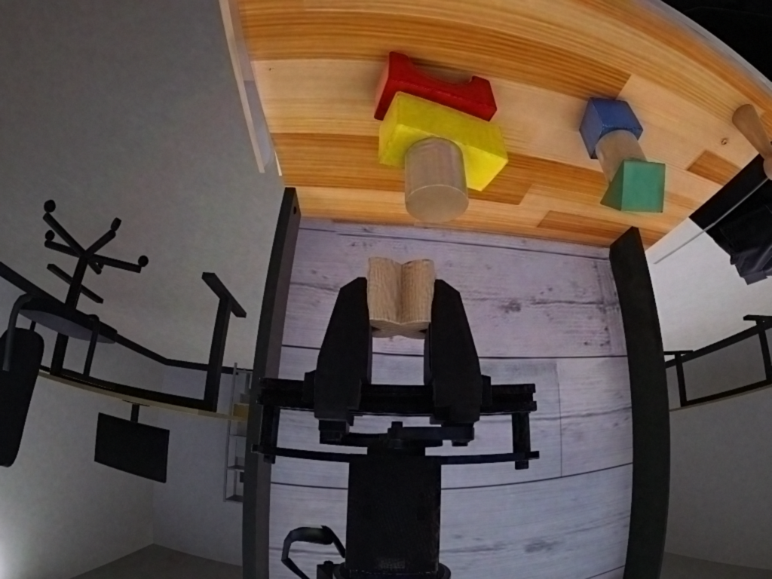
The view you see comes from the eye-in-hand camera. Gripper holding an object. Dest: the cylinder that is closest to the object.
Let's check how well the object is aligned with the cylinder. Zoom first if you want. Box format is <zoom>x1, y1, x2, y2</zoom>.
<zoom>270, 140, 530, 400</zoom>
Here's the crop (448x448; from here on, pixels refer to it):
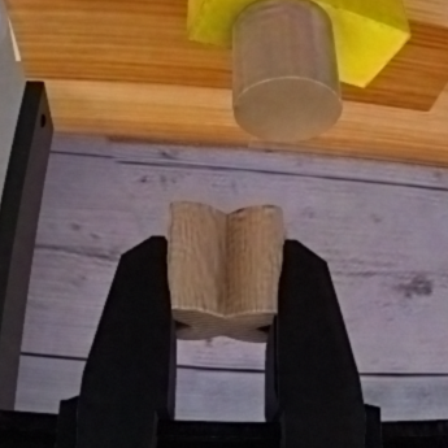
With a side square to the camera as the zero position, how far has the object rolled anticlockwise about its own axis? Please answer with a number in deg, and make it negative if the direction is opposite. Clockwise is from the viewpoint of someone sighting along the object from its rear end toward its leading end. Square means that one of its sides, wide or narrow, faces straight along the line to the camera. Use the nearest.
-1
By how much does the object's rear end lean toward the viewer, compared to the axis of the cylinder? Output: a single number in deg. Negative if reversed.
0
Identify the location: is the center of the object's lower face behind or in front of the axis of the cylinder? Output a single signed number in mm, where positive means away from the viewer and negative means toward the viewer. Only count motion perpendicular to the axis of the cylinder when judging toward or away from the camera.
1.5
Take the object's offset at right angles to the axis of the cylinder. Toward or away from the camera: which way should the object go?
Toward the camera
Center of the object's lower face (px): (225, 227)
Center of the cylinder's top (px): (287, 112)
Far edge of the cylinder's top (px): (285, 143)
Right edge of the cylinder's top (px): (342, 112)
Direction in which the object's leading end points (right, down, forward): [0.04, -0.92, 0.38]
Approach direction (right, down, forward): [0.03, -0.92, 0.39]
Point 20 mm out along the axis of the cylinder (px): (290, 179)
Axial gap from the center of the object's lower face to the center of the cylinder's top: 32.0 mm
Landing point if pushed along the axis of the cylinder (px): (226, 116)
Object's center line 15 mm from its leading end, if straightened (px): (224, 286)
